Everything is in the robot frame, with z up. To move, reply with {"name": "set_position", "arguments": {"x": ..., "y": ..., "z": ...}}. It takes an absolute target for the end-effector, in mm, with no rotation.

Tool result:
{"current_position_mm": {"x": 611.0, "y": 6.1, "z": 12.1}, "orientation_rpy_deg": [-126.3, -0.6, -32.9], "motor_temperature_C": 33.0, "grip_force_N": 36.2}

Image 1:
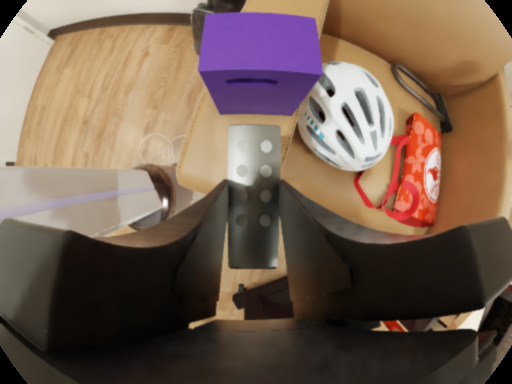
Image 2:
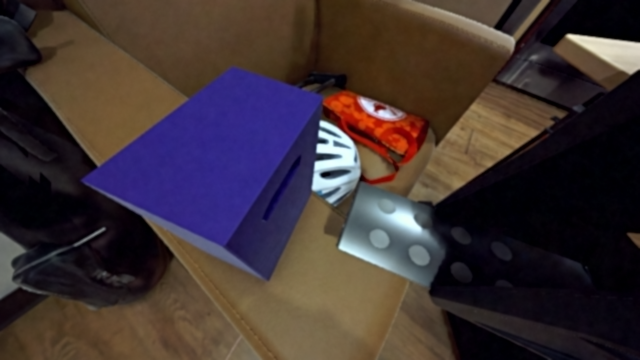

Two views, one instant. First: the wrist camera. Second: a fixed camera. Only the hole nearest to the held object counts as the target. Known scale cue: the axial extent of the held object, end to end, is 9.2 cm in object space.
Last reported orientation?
[-126.3, -0.6, -32.9]
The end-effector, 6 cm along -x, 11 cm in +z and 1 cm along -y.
{"name": "set_position", "arguments": {"x": 551.0, "y": -3.9, "z": 122.1}}
